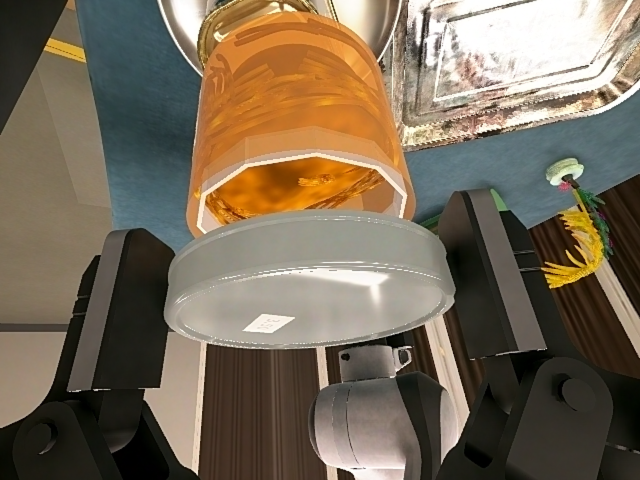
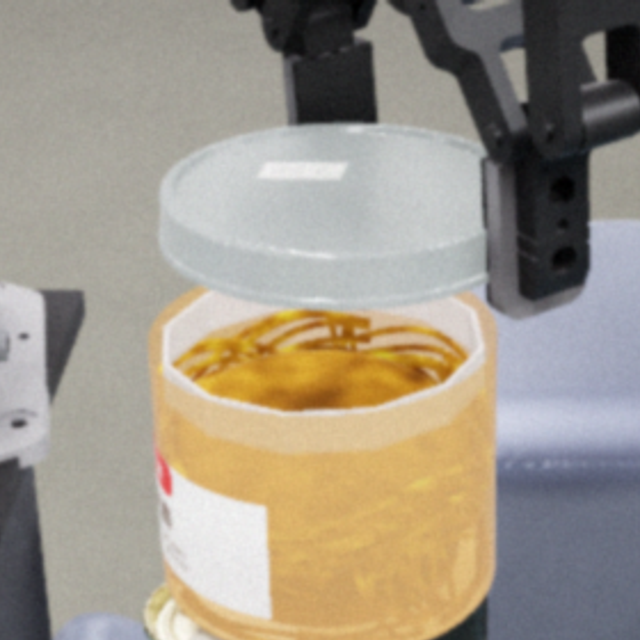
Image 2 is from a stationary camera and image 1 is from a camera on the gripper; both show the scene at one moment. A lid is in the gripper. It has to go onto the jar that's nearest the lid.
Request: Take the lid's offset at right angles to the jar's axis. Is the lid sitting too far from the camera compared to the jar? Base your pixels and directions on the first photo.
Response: No
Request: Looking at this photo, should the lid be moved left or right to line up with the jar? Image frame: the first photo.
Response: It should be moved left.
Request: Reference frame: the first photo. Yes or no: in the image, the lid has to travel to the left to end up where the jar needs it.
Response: Yes
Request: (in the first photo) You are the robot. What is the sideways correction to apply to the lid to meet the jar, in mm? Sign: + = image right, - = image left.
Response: -0.7 mm
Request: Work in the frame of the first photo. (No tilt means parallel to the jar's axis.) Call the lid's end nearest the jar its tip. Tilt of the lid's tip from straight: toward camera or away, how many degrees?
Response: Away, 2°
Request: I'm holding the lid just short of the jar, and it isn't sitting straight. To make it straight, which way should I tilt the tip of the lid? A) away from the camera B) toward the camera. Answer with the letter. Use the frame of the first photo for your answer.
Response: B
